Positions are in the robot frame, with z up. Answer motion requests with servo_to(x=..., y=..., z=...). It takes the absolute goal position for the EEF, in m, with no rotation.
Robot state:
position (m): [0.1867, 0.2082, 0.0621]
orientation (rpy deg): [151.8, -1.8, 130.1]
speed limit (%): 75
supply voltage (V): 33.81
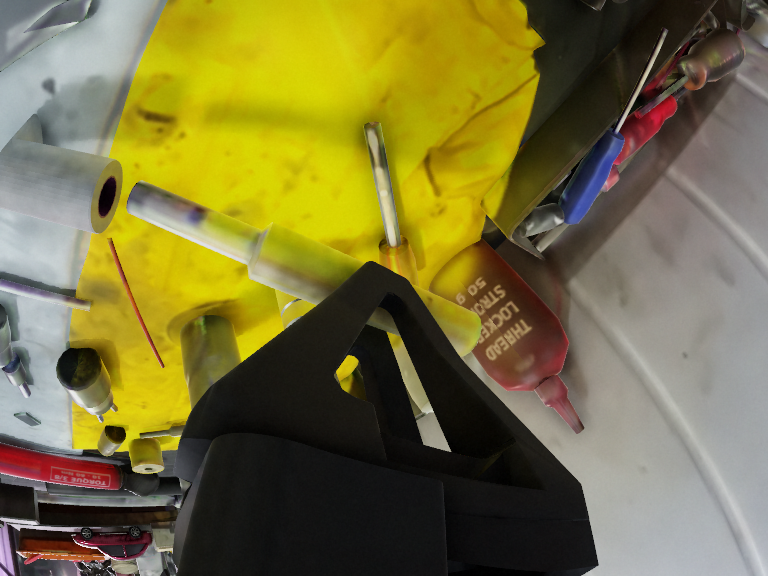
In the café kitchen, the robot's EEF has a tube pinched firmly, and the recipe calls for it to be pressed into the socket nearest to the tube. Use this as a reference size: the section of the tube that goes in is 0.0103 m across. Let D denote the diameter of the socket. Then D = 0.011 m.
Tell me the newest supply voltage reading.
33.81 V
